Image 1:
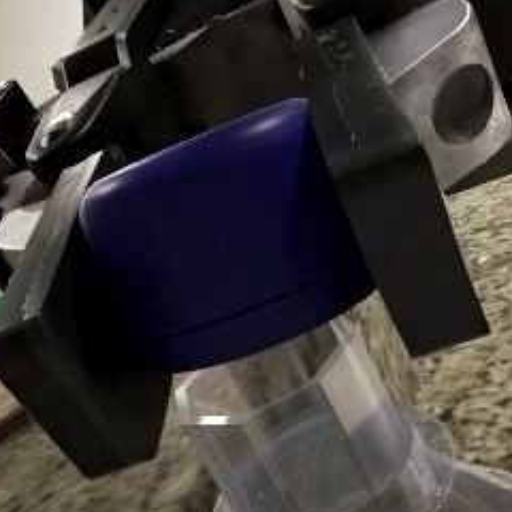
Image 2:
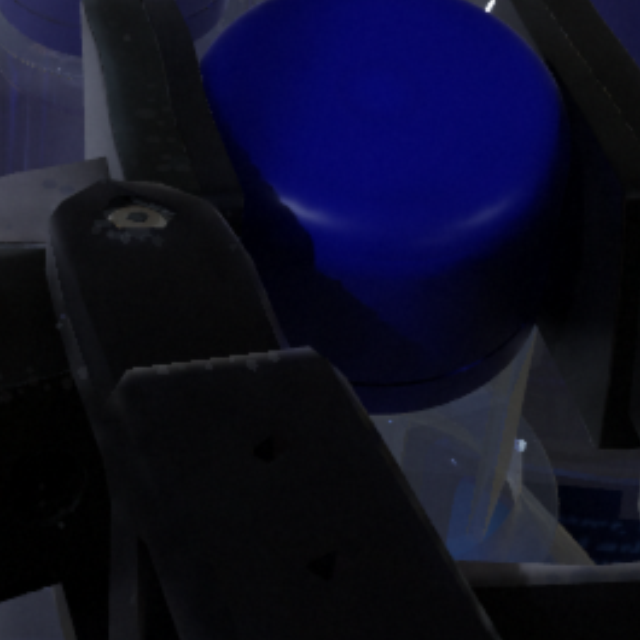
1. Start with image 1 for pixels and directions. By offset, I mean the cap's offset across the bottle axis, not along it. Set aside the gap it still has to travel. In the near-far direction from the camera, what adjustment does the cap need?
Move it farther from the camera.

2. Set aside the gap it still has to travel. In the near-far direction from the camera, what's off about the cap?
It's too near the camera.

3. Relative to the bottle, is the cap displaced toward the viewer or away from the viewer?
Toward the viewer

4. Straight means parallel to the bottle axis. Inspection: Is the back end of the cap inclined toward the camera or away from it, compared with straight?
The back end is inclined 8° away from the camera.

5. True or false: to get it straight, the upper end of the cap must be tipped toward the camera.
True

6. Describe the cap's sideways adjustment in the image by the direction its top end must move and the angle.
Left, 6°

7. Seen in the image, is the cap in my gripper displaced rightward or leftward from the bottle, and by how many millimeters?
Rightward, 3.0 mm
